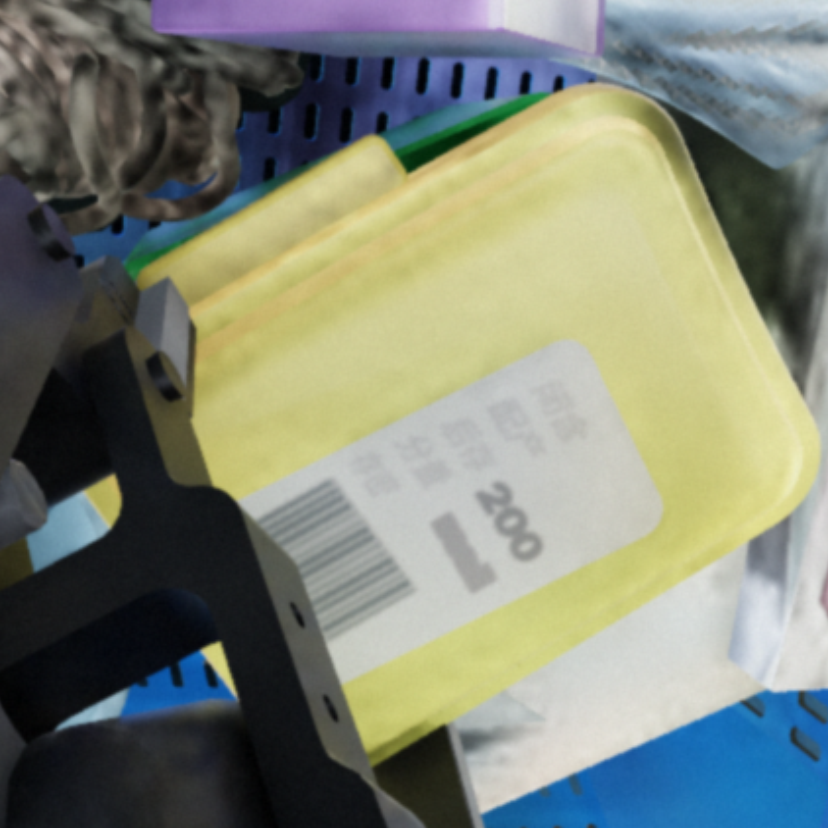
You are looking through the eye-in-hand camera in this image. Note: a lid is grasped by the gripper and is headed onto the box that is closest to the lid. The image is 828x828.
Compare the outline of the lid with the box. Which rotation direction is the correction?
Clockwise
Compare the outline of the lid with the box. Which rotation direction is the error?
Counterclockwise
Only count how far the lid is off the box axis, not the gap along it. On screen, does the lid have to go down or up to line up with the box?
Down
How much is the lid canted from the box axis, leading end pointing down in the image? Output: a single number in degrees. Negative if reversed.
-4
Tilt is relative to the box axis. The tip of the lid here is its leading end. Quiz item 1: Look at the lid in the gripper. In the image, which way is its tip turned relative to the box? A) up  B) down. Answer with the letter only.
A
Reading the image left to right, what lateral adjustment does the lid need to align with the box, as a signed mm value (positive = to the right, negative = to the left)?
+0.9 mm
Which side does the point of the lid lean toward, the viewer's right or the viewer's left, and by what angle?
The viewer's left, 2°
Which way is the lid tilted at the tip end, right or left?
Left
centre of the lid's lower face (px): (450, 419)
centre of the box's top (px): (409, 366)
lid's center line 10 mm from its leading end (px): (469, 444)
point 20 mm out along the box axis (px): (433, 396)
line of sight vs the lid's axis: 24°
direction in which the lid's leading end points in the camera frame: [-0.25, -0.34, 0.91]
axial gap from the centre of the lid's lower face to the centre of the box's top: 36.0 mm
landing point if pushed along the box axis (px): (404, 361)
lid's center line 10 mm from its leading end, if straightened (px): (466, 439)
